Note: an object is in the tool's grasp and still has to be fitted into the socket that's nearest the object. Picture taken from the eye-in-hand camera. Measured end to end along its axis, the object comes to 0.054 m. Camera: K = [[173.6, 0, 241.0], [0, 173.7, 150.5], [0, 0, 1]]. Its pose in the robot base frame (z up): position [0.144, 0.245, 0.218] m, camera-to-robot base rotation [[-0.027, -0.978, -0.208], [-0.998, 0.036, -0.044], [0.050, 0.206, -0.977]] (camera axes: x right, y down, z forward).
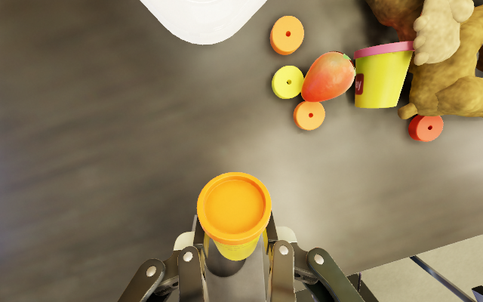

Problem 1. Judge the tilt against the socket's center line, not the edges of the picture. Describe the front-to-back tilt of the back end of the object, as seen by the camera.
Leaning away from the camera
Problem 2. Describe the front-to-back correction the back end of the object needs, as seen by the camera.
Leaning toward the camera
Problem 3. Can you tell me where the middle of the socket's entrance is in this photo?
(225, 248)
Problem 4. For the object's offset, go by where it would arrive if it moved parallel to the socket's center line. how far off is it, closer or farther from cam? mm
farther, 2.9 mm
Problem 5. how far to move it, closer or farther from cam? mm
closer, 2.9 mm
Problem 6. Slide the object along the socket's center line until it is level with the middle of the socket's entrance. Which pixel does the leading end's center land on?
(236, 243)
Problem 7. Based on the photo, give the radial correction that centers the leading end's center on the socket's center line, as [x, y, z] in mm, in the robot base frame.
[-2.3, 11.0, 3.4]
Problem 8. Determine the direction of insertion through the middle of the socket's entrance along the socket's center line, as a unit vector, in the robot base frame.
[-0.83, 0.00, -0.55]
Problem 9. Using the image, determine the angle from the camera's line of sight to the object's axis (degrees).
23°
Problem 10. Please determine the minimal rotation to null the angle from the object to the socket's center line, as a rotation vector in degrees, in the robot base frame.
[0, -5, -1]
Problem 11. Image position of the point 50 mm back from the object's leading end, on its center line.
(234, 203)
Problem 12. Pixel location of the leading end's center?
(236, 236)
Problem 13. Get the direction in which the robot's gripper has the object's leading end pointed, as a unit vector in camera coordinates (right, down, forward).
[0.01, 0.76, 0.65]
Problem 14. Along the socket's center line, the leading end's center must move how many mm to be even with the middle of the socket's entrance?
Hard to tell from this far: about 12 to 31 mm. A closer look would settle it.
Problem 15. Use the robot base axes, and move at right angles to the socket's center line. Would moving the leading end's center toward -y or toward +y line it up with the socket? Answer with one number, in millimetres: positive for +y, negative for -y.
11.0
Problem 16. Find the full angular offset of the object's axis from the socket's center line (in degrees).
5°
